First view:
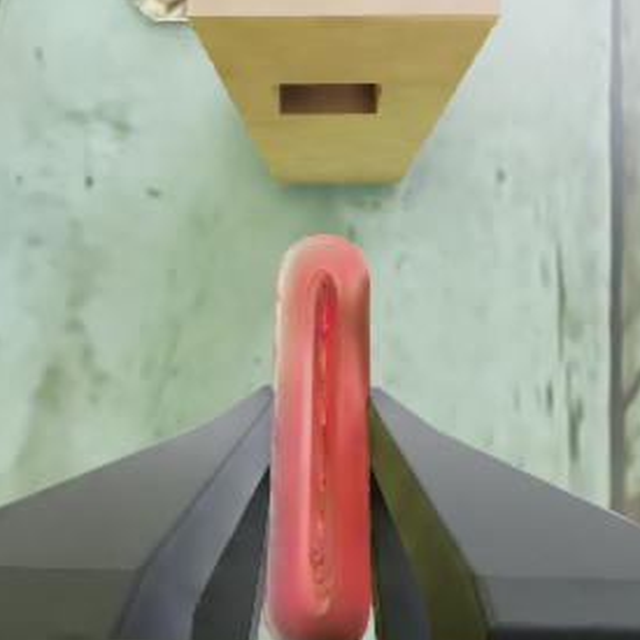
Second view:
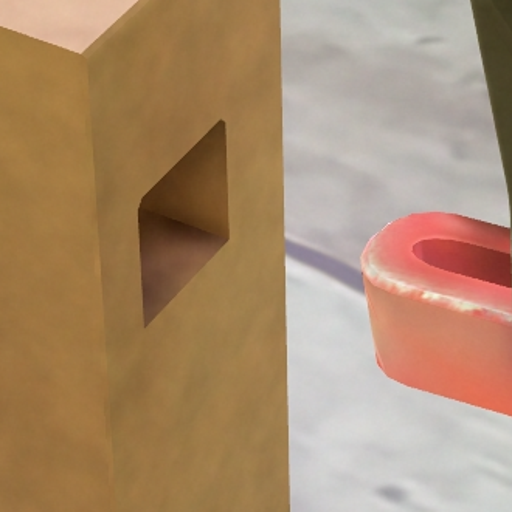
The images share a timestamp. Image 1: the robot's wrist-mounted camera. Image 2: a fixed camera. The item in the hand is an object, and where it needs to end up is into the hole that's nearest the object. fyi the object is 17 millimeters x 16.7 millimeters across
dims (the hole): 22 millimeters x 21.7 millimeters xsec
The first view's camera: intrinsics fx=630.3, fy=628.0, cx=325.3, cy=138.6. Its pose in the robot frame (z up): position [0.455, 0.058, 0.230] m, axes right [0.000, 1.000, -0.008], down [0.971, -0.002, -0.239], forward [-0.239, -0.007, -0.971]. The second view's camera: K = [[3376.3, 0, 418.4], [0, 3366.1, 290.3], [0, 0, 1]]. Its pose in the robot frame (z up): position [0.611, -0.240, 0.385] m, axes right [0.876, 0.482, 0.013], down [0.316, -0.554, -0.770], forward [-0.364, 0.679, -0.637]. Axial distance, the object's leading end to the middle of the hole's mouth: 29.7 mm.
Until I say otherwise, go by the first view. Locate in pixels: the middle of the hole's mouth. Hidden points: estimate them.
[327, 100]
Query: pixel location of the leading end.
[326, 241]
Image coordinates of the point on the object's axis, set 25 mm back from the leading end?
[323, 377]
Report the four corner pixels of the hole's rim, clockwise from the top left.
[270, 83], [383, 83], [376, 114], [279, 114]
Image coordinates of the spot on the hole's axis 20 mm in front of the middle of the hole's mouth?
[327, 194]
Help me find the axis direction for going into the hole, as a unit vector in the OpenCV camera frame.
[0.00, -0.97, 0.24]
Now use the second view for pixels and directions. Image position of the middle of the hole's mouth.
[184, 221]
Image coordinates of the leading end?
[377, 282]
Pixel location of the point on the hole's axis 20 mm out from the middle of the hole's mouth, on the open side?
[313, 268]
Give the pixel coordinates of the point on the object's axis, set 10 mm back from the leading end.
[443, 301]
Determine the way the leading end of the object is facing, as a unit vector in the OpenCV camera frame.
[-0.86, -0.24, 0.45]
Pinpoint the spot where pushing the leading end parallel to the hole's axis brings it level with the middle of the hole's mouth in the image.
[183, 212]
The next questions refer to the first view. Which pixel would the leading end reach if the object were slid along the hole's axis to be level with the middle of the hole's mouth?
[326, 98]
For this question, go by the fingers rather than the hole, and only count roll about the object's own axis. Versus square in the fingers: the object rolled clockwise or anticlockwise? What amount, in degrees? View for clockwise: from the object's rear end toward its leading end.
anticlockwise, 4 degrees
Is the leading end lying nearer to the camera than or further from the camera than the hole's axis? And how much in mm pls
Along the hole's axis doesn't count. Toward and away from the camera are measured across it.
nearer, 2 mm
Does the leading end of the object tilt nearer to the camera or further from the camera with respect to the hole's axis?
further
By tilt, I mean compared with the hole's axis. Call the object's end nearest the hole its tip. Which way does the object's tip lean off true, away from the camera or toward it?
Away
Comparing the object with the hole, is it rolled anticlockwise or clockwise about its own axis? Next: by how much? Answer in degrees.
anticlockwise, 3 degrees
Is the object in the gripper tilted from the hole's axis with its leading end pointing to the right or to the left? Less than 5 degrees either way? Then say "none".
none
